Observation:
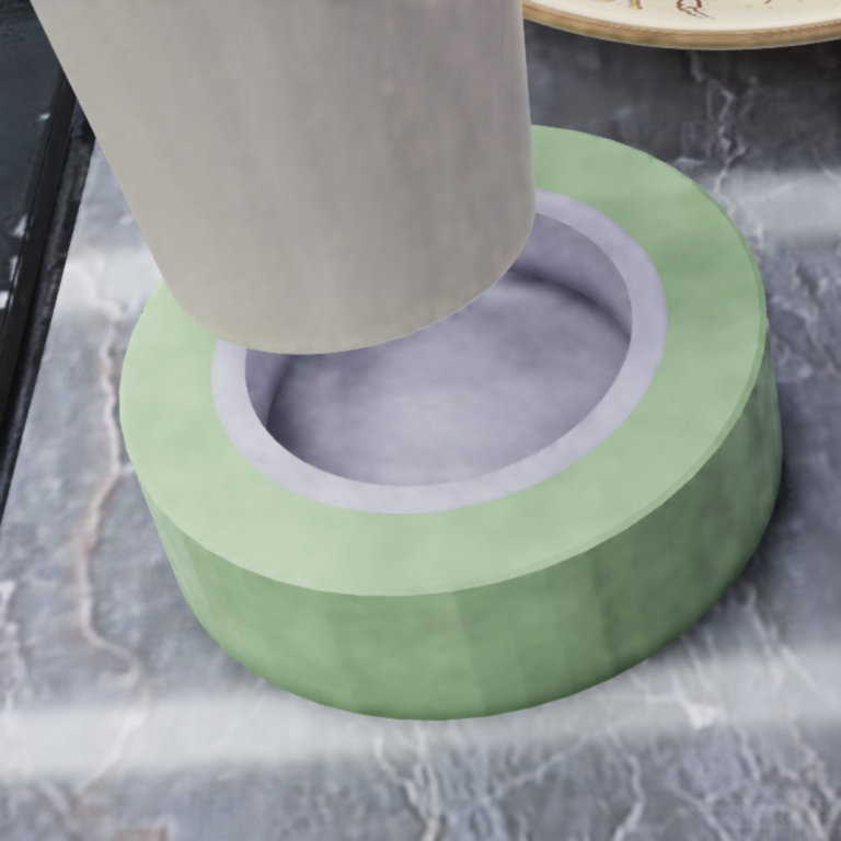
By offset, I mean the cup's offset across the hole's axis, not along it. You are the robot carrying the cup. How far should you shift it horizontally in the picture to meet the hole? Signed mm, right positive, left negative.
+9.3 mm
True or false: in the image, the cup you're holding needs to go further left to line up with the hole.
False
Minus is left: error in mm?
-9.3 mm
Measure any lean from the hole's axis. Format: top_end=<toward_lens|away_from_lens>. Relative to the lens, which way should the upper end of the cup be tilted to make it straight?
top_end=toward_lens
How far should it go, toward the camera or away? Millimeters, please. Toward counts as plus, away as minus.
+7.6 mm
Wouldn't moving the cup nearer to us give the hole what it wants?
Yes
